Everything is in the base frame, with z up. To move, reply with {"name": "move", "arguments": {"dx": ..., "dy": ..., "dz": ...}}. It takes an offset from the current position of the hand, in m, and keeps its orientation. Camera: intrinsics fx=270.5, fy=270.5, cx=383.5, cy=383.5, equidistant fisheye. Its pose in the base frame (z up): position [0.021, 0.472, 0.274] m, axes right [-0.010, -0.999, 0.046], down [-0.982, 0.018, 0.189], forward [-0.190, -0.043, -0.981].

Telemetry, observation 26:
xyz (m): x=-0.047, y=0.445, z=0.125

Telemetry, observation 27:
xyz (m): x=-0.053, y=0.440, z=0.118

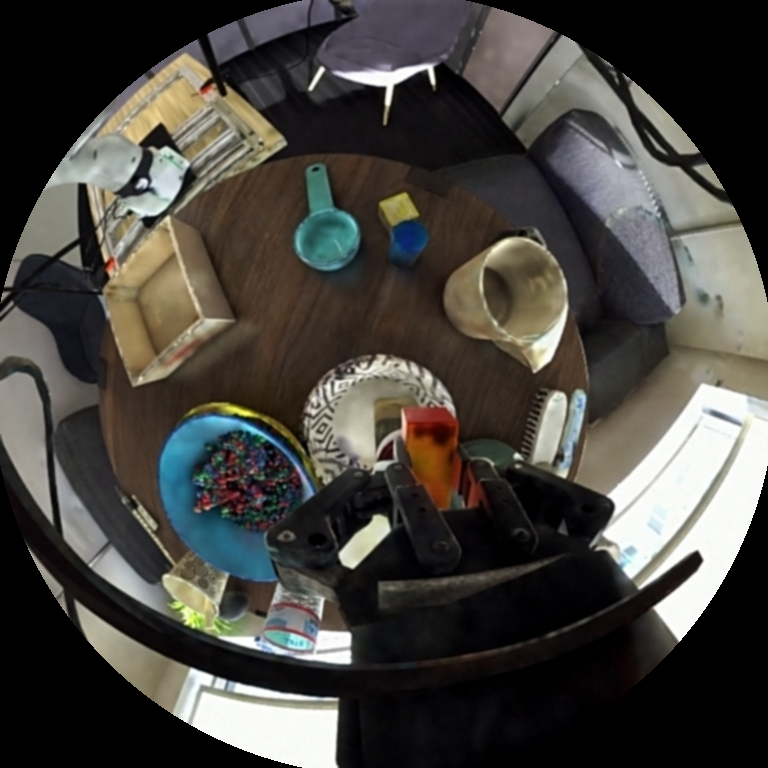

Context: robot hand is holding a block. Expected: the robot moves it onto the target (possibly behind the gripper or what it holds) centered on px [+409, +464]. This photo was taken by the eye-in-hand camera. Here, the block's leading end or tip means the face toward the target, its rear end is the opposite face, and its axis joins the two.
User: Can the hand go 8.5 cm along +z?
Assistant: {"name": "move", "arguments": {"dx": 0.000, "dy": 0.000, "dz": 0.085}}
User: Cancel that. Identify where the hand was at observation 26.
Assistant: x=-0.047, y=0.445, z=0.125
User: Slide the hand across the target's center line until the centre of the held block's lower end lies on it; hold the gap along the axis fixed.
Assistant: {"name": "move", "arguments": {"dx": -0.012, "dy": 0.009, "dz": 0.000}}
